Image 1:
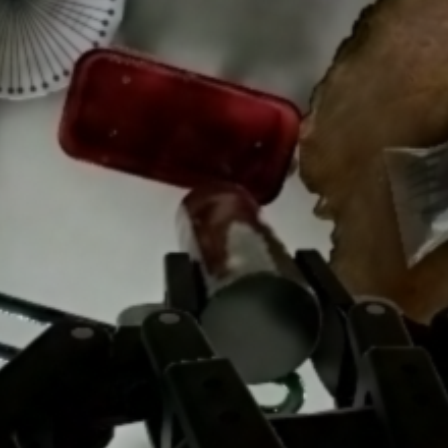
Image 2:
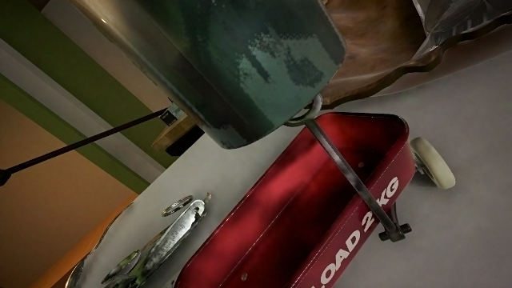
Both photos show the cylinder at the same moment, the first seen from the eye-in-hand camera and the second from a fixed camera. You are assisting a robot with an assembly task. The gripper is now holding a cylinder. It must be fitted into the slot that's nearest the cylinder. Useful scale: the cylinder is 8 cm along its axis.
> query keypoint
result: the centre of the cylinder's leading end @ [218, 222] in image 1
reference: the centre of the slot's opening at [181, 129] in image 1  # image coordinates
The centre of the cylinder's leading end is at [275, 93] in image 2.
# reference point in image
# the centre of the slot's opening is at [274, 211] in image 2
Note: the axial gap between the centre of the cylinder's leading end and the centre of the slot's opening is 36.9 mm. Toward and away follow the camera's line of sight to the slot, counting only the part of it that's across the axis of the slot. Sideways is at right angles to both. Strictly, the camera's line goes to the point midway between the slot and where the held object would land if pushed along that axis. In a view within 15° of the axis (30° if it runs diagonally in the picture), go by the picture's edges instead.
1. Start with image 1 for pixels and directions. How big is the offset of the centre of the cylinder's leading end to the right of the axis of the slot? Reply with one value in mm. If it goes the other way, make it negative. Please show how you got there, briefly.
Leading end at [218, 222], slot at [181, 129]
Gap along the axis ≈ 36.9 mm
Pushed straight in, it lands at [207, 193]
Its miss has a component of 27.5 px right
Scale that way ≈ 2.39 px/mm
Offset = 27.5 / 2.39 = 11.5 mm
Answer: +11.5
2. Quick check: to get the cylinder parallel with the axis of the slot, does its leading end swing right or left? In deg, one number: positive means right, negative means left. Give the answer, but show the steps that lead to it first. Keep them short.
Leading end at [218, 222]
50 mm back along its center line: [240, 280]
If it were straight, that would be at [238, 281]
The difference has a component of 1.6 px right
At about 3.42 px/mm, that's 1.6 / 3.42 = 0.5 mm
Its tail end leans asin(0.5 / 50) = 1° that way, so its leading end points left
Answer: +1
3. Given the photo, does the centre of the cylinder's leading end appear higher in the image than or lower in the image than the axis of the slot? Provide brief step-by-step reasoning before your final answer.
Leading end at [218, 222], slot at [181, 129]
Gap along the axis ≈ 36.9 mm
Pushed straight in, it lands at [207, 193]
Its miss has a component of 63.3 px toward the bottom of the picture
Scale that way ≈ 2.33 px/mm
Offset = 63.3 / 2.33 = 27.2 mm
Answer: Lower
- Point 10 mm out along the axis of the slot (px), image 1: [183, 134]
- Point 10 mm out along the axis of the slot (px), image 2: [256, 195]
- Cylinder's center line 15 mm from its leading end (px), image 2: [227, 33]
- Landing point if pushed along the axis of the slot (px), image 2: [357, 194]
